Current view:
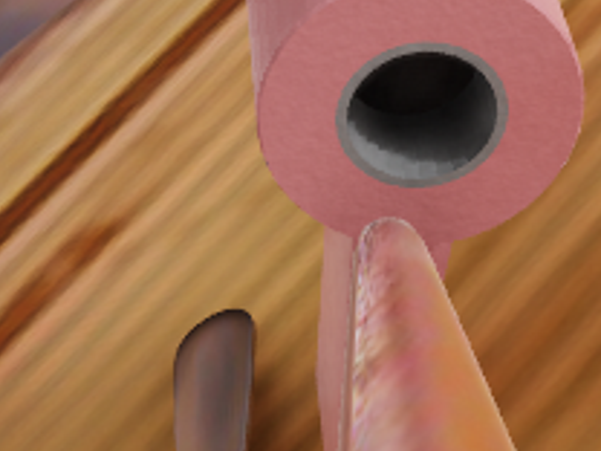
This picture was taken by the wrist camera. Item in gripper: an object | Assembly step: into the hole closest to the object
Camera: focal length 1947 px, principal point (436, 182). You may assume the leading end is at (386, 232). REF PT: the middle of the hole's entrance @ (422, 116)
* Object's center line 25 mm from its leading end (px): (413, 398)
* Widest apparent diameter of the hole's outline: 152 px
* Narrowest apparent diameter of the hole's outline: 126 px
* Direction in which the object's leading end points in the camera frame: [-0.12, -0.57, 0.82]
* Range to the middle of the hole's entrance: 19.8 cm
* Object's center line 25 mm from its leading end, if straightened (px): (413, 400)
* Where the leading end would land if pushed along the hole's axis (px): (376, 173)
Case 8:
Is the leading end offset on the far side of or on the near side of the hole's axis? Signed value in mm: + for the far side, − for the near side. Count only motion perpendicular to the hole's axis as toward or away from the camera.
6.0
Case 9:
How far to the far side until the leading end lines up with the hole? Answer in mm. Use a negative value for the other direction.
-6.0
